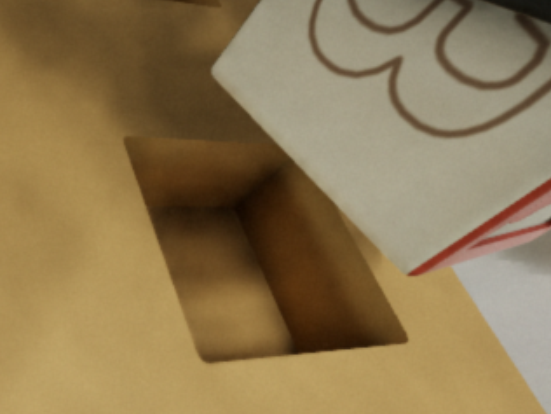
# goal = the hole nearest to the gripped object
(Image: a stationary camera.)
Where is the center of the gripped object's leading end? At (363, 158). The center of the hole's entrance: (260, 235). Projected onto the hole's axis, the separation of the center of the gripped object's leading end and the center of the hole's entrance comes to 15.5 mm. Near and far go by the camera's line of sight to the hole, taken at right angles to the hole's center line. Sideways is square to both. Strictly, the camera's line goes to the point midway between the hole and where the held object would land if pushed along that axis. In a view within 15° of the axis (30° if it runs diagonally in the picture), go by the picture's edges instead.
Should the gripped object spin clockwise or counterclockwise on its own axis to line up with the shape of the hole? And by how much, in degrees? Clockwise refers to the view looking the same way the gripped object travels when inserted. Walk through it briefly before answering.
Across its leading end, its midline runs from (278, 78) to (473, 261)
Matched to the hole, that would run from (293, 81) to (458, 263)
So it's rolled about 12° counterclockwise
So: clockwise, 12°

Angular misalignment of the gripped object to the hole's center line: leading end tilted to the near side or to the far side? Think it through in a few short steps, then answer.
If it were straight, the gripped object would be seen about 62° from end-on
It's seen about 73° from end-on
Its tail end leans 73 - 62 = 11° to the far side, so its leading end points to the near side
So: near side

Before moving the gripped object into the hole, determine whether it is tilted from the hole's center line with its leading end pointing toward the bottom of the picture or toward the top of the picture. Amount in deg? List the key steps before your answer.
Leading end at (363, 158)
10 mm back along its center line: (442, 88)
If it were straight, that would be at (444, 97)
The difference has a component of 8.5 px toward the top of the picture
At about 10.49 px/mm, that's 8.5 / 10.49 = 0.8 mm
Its tail end leans asin(0.8 / 10) = 5° that way, so its leading end points toward the bottom of the picture
So: down, 5°

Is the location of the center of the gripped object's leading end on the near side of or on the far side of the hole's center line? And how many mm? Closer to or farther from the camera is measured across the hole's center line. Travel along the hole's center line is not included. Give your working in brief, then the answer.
Leading end at (363, 158), hole at (260, 235)
Gap along the axis ≈ 15.5 mm
Pushed straight in, it lands at (273, 227)
Its miss has a component of 14.7 px to the far side
Scale that way ≈ 4.72 px/mm
Offset = 14.7 / 4.72 = 3.1 mm
So: far side, 3.1 mm

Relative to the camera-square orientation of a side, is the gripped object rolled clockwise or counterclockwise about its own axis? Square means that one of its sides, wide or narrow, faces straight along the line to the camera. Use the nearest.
clockwise

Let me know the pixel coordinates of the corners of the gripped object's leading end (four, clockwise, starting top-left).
(202, 71), (339, 84), (524, 246), (404, 283)

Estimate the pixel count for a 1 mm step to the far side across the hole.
4.8

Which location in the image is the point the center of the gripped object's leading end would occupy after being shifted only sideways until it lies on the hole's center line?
(350, 165)
